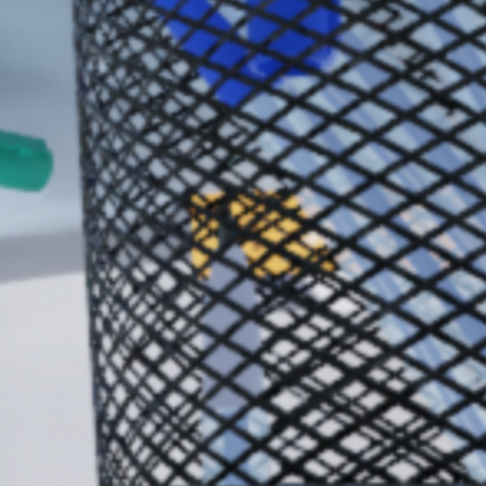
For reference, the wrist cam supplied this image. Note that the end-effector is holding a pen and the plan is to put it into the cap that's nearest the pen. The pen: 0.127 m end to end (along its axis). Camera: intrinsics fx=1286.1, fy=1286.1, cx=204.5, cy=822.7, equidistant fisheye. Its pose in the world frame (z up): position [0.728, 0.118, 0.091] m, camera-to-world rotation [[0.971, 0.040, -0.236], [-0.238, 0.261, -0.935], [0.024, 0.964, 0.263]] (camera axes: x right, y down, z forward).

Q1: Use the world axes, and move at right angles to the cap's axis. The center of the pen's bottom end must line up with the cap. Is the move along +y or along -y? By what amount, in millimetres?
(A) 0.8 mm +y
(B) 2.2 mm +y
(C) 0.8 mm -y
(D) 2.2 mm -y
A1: D
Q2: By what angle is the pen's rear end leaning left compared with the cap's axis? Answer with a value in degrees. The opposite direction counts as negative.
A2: -1
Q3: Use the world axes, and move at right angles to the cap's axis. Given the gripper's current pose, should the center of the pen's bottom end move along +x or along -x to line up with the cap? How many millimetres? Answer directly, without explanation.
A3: +x, 7.3 mm
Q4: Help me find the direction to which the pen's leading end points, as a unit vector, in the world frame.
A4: [-0.03, -0.05, -1.00]
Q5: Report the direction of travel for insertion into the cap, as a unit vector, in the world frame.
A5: [0.00, 0.00, -1.00]
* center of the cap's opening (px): (289, 67)
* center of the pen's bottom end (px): (226, 199)
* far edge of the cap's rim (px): (288, 77)
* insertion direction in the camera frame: [-0.02, -0.96, -0.26]
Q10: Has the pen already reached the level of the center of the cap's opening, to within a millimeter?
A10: no
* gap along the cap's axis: 16.3 mm
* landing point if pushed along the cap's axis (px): (222, 66)
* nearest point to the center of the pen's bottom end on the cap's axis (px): (293, 199)
